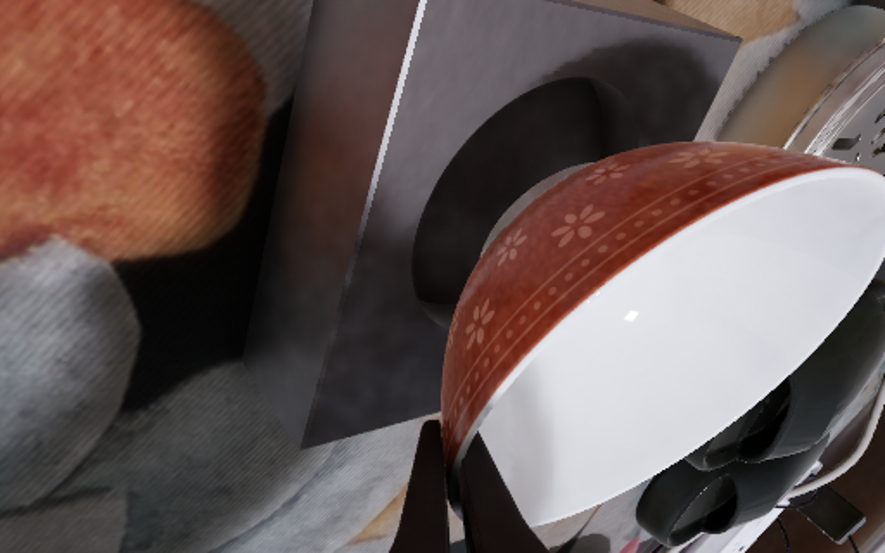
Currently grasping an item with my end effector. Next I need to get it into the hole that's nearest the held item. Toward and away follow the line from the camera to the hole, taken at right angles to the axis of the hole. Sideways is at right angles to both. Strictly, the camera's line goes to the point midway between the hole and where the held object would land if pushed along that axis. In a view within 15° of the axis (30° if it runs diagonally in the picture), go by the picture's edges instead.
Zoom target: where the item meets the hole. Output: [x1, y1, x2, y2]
[260, 0, 770, 510]
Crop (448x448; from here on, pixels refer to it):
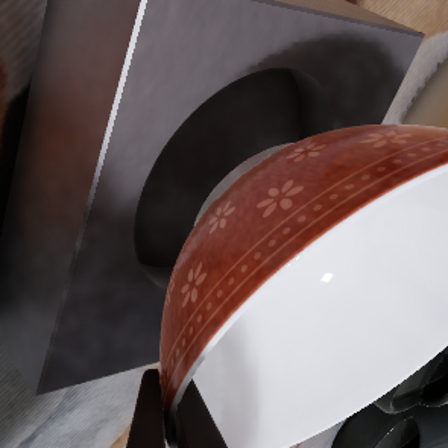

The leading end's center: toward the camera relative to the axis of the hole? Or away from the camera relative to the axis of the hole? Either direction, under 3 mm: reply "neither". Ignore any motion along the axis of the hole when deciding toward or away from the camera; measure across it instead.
away

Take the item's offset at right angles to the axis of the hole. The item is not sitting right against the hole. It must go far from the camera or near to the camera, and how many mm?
Near to the camera, by 4 mm.

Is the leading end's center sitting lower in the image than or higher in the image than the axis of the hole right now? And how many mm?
0 mm

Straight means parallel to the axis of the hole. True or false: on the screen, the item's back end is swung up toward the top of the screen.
False

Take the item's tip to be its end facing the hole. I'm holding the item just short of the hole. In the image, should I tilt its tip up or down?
Down

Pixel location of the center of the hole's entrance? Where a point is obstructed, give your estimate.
(240, 190)

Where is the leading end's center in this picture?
(261, 206)

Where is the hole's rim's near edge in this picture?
(171, 136)

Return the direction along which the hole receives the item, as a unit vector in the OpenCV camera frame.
[-0.57, -0.55, 0.61]

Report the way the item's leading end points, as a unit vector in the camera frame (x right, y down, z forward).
[-0.45, -0.68, 0.58]

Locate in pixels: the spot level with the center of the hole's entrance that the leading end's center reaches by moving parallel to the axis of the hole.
(246, 195)

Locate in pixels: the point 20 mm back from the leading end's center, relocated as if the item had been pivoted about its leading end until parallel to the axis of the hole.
(310, 244)
